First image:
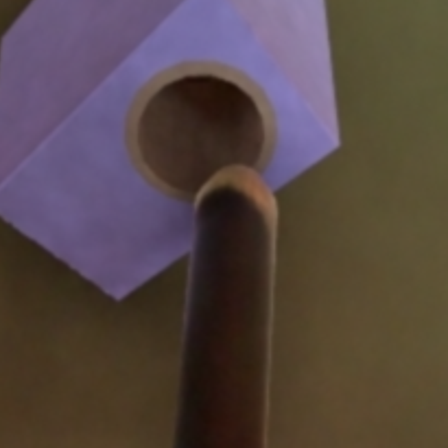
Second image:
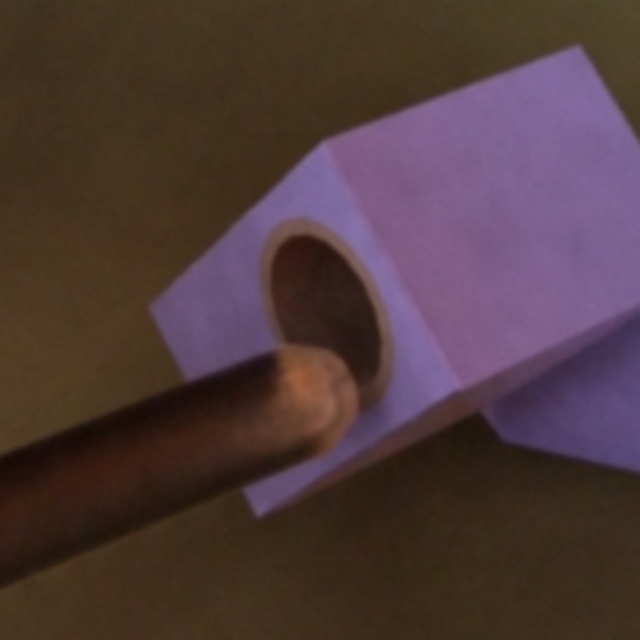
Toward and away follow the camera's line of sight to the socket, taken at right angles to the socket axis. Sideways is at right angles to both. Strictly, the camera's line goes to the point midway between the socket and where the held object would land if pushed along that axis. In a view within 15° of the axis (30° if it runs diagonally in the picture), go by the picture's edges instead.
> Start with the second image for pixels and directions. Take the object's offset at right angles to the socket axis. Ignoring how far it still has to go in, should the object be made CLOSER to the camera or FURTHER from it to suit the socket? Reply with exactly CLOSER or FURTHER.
FURTHER

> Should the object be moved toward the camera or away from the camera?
away from the camera

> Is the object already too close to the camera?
Yes

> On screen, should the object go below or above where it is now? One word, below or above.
above

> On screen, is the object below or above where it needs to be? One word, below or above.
below

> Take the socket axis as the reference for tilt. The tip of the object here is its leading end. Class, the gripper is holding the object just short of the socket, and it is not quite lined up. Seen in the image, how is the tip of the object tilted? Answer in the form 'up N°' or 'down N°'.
down 2°

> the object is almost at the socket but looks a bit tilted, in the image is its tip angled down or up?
its tip is angled down.

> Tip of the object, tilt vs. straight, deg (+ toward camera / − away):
4°
